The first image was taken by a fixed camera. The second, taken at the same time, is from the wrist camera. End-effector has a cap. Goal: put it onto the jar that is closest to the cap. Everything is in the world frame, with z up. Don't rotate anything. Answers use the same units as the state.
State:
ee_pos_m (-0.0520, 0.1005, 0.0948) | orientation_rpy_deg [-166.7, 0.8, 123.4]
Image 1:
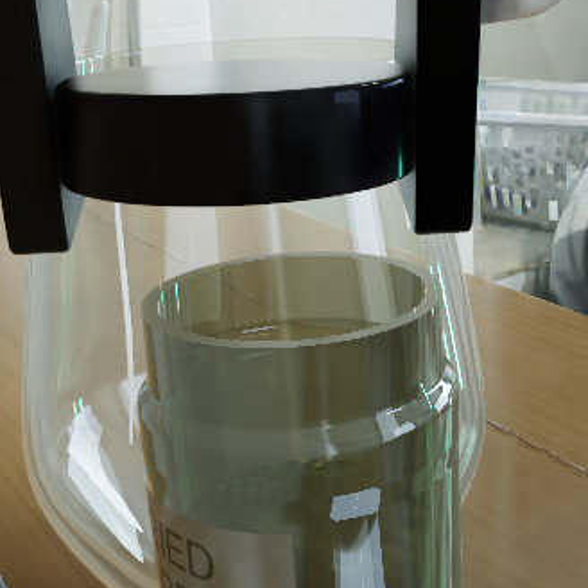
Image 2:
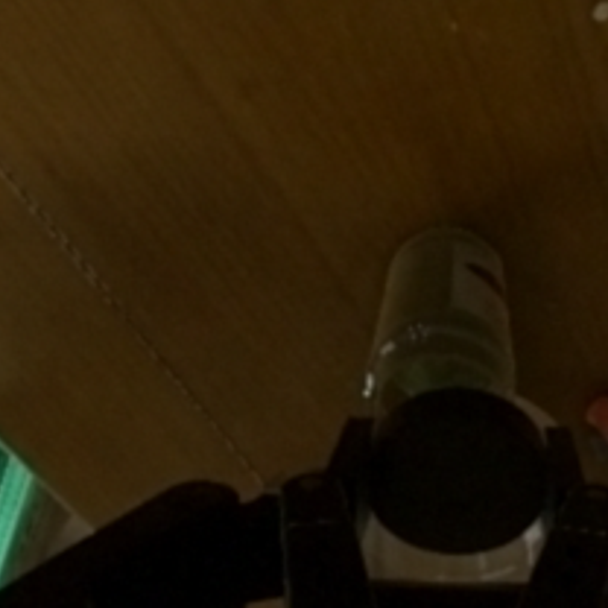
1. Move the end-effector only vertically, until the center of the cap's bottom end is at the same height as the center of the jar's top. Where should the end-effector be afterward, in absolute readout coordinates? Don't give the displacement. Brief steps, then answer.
Now at (-0.0520, 0.1005, 0.0948)
Move by (0.0000, 0.0000, -0.0161)
x: -0.0520 + 0.0000 = -0.0520
y: 0.1005 + 0.0000 = 0.1005
z: 0.0948 - 0.0161 = 0.0787
Answer: (-0.0520, 0.1005, 0.0787)

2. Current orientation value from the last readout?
[-166.7, 0.8, 123.4]
